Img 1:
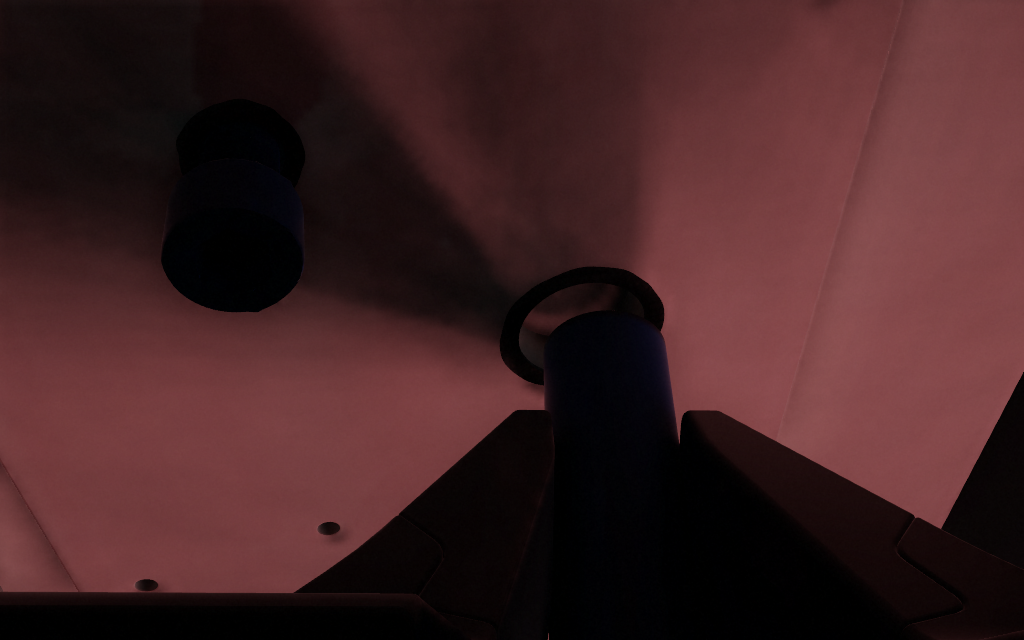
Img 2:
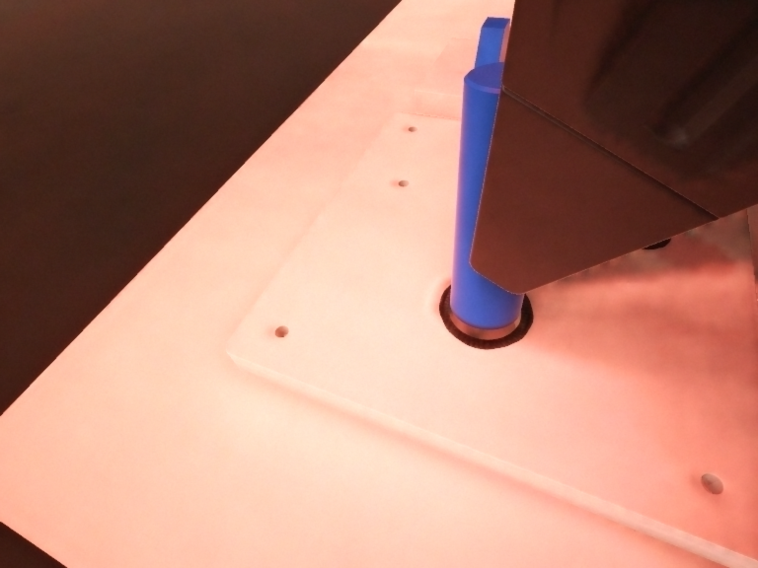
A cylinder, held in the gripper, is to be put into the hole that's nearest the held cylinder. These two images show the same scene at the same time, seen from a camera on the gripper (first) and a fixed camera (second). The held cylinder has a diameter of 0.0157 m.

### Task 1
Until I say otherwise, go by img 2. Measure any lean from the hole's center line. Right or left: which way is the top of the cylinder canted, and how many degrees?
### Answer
Left, 2 degrees

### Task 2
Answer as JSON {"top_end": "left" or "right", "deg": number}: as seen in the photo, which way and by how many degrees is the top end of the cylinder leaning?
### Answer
{"top_end": "left", "deg": 2}

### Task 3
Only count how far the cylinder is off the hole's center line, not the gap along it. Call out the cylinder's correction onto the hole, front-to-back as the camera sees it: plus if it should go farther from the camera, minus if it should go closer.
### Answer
+2.0 mm

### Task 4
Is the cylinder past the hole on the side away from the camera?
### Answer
No

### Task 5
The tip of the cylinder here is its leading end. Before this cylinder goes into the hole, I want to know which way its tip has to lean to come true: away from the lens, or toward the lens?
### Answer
Away from the lens

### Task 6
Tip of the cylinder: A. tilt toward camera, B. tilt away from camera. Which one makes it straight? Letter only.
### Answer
B
